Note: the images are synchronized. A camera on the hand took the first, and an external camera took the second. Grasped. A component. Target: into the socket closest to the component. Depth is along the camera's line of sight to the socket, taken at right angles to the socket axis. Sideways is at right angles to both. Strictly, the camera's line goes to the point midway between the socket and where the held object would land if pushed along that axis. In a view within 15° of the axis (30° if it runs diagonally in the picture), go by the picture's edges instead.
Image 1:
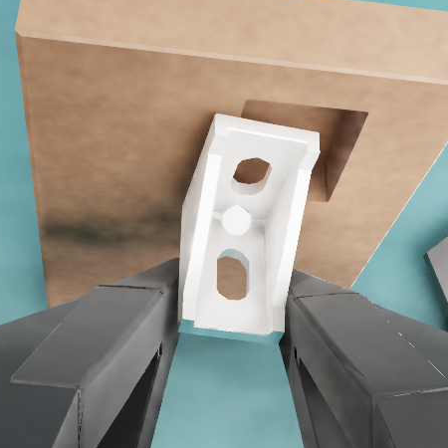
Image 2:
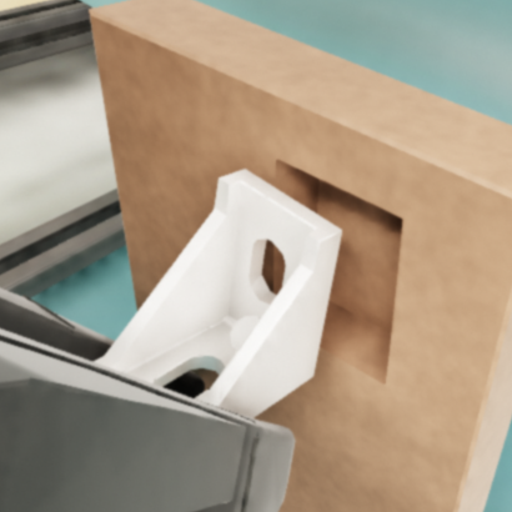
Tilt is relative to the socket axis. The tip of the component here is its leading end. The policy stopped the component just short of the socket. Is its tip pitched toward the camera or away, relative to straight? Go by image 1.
Its tip is pitched away from the camera.

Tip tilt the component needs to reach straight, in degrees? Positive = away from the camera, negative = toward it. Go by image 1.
-6°

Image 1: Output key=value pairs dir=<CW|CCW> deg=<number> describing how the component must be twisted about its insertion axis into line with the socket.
dir=CCW deg=5

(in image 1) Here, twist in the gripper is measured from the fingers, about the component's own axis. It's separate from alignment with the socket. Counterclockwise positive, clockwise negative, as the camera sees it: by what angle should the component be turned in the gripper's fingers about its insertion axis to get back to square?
13°

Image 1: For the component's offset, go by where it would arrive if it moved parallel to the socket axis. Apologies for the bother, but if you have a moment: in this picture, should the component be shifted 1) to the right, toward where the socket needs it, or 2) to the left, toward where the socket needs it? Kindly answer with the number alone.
1
